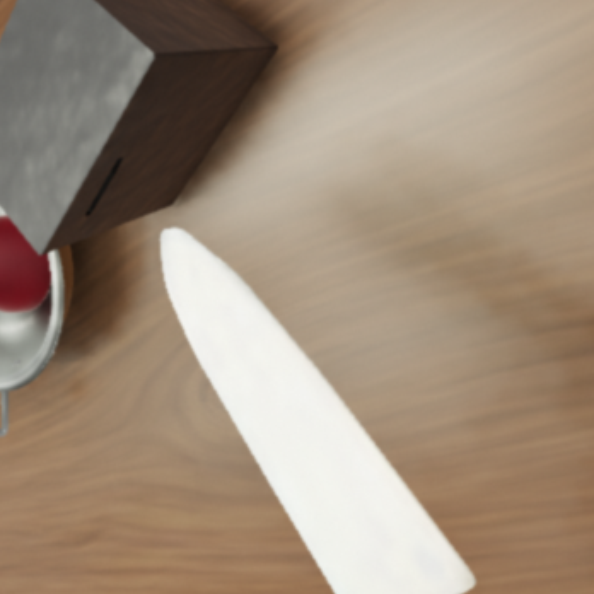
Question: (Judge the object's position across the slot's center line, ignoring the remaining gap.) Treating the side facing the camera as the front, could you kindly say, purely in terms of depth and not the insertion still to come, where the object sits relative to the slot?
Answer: In front of it
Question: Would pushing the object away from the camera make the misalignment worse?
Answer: No
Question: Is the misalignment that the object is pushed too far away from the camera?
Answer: No
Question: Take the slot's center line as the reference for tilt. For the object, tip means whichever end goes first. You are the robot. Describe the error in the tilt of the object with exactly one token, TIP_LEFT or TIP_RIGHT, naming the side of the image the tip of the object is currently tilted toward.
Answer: TIP_RIGHT
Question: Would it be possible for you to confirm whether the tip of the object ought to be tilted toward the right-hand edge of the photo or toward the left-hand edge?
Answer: It ought to be tilted toward the left-hand edge.
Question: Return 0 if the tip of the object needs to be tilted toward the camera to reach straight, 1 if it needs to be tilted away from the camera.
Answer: 0
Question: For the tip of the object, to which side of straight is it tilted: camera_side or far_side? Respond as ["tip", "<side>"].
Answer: ["tip", "far_side"]
